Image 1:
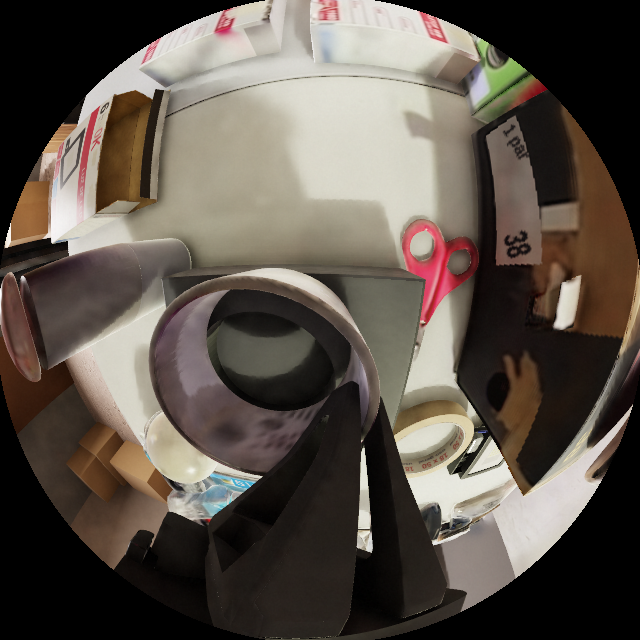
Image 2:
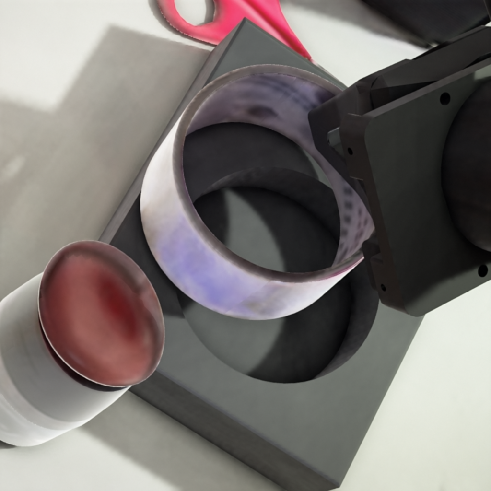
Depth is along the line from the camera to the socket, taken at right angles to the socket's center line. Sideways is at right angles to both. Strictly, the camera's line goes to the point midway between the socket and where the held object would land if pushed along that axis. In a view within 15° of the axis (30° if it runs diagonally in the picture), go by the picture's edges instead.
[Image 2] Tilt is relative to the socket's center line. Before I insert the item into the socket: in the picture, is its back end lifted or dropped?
Lifted

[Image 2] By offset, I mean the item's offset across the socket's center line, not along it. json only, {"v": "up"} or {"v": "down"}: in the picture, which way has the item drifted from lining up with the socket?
{"v": "up"}

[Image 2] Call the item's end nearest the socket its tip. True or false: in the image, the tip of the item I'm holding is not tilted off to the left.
True

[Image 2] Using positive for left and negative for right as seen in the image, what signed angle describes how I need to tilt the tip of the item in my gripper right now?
2°

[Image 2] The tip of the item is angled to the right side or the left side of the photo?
It is angled to the right side.

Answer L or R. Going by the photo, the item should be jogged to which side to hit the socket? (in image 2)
R
